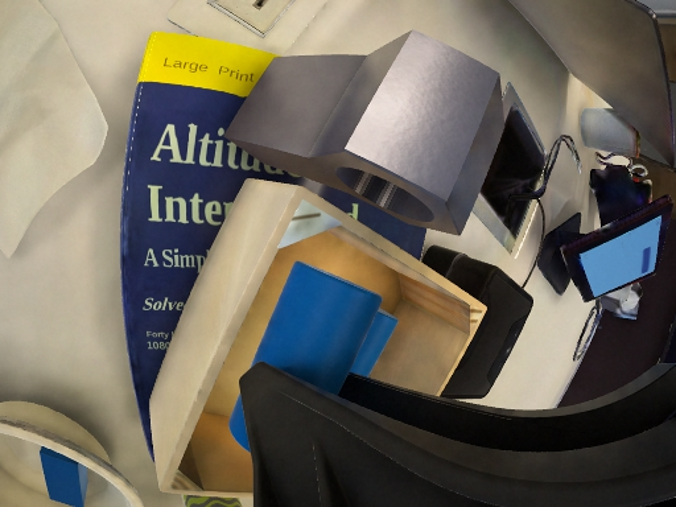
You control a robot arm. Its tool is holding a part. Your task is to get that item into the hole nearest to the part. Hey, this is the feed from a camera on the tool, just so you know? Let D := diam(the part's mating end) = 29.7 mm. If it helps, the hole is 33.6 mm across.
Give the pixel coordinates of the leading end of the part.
(339, 278)
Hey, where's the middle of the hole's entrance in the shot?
(383, 195)
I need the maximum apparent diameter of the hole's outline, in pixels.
110 px
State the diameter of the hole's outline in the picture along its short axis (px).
26 px
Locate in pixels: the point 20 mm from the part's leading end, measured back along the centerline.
(314, 337)
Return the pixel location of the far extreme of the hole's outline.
(378, 205)
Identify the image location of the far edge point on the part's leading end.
(340, 277)
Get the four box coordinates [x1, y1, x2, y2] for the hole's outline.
[335, 167, 434, 221]
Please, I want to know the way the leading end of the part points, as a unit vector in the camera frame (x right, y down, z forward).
[0.39, -0.92, 0.04]
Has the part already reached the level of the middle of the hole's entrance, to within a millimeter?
no
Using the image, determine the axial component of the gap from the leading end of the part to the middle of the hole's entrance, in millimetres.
28.3 mm
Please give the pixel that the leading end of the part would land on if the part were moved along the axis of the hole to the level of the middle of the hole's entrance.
(381, 196)
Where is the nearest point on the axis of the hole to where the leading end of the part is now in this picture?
(341, 279)
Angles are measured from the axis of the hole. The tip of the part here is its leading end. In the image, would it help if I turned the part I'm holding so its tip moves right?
Yes
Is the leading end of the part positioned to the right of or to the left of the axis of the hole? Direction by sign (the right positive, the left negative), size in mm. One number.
-0.6
